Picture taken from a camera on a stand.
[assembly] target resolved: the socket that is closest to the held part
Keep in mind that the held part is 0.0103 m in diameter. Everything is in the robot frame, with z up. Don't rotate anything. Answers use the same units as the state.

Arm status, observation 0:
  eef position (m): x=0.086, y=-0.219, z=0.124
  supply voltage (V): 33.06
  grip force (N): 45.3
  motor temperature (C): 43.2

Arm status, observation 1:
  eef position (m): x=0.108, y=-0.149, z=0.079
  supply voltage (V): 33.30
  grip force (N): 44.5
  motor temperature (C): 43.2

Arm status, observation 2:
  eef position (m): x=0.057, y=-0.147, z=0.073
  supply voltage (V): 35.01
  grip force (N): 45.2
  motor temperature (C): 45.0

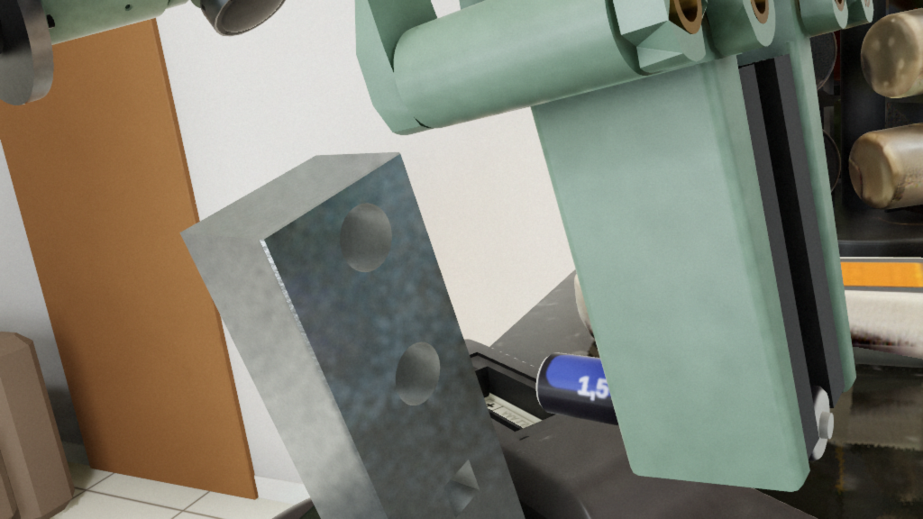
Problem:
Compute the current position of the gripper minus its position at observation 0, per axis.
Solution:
x=-0.029, y=0.072, z=-0.051
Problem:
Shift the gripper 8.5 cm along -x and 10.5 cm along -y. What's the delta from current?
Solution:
x=-0.085, y=-0.105, z=0.000
